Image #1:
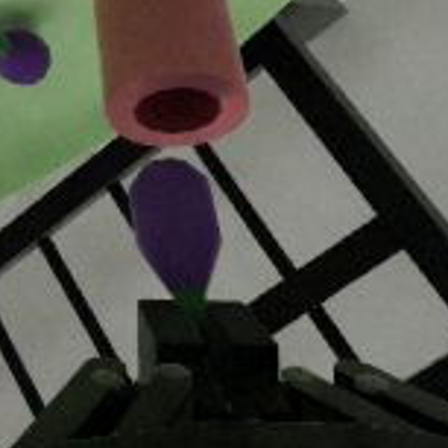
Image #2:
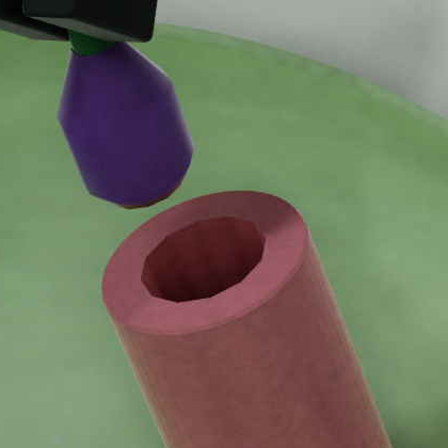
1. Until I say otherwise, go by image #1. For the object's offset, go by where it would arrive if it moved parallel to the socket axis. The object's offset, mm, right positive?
-4.0 mm

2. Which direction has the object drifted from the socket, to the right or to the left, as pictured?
It has drifted to the left.

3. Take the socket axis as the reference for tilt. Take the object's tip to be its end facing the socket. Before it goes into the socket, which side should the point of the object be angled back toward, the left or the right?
It should be angled back toward the right.

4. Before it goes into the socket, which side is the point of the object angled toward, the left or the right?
It's angled toward the left.

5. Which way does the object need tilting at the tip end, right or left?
Right
